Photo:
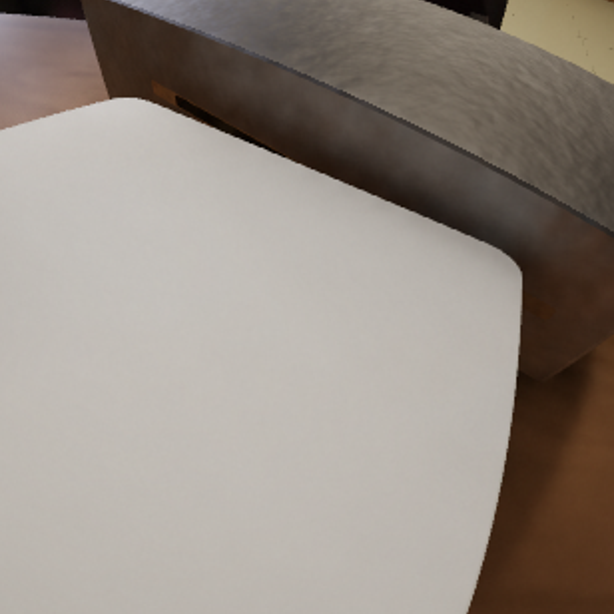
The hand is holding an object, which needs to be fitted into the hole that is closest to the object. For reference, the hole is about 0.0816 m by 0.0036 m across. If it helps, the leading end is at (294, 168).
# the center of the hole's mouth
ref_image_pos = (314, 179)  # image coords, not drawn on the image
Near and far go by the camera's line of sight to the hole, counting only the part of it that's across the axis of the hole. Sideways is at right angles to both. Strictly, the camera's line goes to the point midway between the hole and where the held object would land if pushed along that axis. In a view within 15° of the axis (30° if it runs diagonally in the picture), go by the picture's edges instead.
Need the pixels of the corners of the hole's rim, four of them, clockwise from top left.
(174, 93), (511, 285), (503, 295), (176, 105)
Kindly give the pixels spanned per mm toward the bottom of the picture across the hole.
5.3
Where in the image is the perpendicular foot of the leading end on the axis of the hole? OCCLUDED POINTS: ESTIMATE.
(296, 197)
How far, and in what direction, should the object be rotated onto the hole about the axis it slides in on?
2 degrees clockwise
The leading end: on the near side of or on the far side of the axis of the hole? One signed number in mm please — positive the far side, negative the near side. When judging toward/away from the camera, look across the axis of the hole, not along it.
-6.3
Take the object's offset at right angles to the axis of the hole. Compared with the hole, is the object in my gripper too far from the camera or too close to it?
It's too close to the camera.
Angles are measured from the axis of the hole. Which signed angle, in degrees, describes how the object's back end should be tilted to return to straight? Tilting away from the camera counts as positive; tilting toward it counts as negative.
+24°
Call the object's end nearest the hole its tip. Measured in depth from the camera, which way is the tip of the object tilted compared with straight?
Away from the camera
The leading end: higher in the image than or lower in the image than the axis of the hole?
Higher
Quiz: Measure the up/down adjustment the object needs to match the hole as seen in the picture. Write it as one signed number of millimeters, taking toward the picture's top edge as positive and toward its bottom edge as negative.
-3.8 mm
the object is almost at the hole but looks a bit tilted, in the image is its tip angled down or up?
its tip is angled down.
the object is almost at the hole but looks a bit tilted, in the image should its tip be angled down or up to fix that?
its tip should be angled up.
